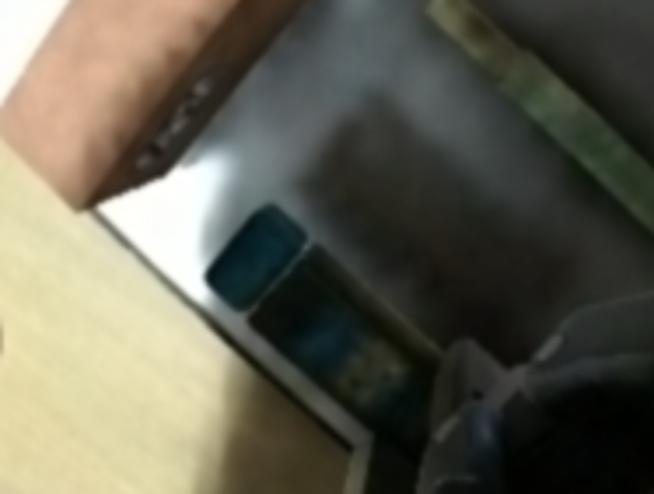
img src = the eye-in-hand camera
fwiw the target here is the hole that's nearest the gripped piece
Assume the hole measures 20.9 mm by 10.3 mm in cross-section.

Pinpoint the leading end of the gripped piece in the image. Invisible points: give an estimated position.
(233, 238)

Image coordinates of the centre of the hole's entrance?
(178, 120)

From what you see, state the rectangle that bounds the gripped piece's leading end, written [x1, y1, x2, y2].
[195, 195, 271, 280]

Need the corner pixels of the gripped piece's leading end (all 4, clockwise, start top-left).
(254, 208), (271, 195), (213, 264), (195, 280)

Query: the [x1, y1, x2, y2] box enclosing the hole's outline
[132, 73, 223, 168]

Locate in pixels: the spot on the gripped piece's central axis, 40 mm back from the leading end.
(395, 384)

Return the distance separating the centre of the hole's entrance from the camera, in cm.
14.8 cm

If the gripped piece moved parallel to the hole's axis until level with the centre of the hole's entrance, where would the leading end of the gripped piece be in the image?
(152, 163)

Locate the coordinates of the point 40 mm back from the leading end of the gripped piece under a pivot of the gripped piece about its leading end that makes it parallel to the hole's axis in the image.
(396, 384)

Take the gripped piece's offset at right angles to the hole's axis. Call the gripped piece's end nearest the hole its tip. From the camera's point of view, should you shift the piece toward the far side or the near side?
The near side

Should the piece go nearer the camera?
Yes

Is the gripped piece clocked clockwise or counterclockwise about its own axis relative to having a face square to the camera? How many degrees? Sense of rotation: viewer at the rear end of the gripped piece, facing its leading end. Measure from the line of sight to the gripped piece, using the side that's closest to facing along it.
Counterclockwise, 29°
